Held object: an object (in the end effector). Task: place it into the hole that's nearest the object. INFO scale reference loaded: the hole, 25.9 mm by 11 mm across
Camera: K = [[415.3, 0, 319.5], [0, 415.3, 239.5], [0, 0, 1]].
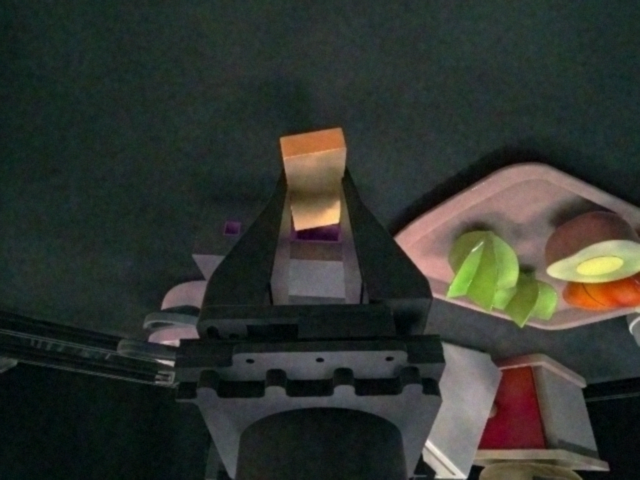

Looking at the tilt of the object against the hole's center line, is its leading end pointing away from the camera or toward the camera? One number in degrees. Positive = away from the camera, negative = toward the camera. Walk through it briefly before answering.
If it were straight, the object would be seen about 34° from end-on
It's seen about 23° from end-on
Its tail end leans 34 - 23 = 11° toward the camera, so its leading end points away from the camera
=> 11
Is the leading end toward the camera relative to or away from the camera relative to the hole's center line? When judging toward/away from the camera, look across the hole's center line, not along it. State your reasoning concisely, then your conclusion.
Leading end at (315,219), hole at (316,232)
Gap along the axis ≈ 18.6 mm
Pushed straight in, it lands at (316,236)
Its miss has a component of 4.3 px toward the camera
Scale that way ≈ 1.43 px/mm
Offset = 4.3 / 1.43 = 3.0 mm
=> Toward
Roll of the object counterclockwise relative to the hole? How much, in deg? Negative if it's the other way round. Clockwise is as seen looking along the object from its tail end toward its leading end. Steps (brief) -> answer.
Across its leading end, its midline runs from (293,223) to (337,215)
Matched to the hole, that would run from (293,217) to (337,220)
So it's rolled about 14° counterclockwise
=> 14
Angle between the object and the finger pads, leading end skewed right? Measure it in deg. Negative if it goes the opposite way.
0
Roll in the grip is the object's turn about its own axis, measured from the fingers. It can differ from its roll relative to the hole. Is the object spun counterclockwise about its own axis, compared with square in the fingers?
Yes
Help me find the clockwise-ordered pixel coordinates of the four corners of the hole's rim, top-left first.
(296,223), (338,225), (338,241), (294,239)
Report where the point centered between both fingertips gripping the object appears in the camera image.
(316,176)
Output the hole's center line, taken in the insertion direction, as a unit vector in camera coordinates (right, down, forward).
[0.02, 0.51, 0.86]
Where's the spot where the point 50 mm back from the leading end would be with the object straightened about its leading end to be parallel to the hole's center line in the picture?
(312,157)
